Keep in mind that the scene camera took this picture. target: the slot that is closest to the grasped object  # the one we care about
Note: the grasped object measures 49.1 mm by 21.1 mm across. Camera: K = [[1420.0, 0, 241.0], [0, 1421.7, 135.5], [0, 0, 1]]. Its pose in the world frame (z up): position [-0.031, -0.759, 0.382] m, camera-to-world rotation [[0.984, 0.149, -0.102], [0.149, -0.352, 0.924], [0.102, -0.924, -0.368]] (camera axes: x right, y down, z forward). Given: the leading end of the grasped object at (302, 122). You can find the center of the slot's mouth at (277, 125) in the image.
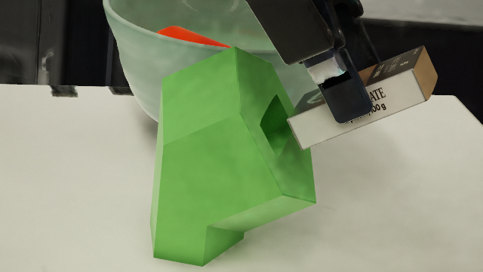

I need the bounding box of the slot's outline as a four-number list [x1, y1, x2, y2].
[258, 92, 294, 160]
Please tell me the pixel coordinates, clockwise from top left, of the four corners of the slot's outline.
(276, 92), (294, 127), (277, 160), (258, 123)
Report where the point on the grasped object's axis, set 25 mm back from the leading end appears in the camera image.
(343, 106)
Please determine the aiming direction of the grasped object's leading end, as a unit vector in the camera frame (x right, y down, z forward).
[-0.87, 0.35, 0.34]
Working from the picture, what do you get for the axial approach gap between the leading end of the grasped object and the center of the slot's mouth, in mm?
12.3
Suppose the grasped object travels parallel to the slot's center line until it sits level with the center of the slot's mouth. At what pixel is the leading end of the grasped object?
(283, 130)
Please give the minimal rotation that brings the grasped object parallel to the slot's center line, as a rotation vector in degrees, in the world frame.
[0, -1, 0]
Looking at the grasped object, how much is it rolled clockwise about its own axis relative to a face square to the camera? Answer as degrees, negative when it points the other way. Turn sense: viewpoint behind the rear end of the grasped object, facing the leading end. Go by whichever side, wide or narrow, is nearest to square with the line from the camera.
-12
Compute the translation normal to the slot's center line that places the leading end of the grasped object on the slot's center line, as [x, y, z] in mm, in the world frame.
[-3.3, -5.1, 4.6]
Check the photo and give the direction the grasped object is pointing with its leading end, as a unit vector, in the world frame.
[-0.84, 0.06, -0.54]
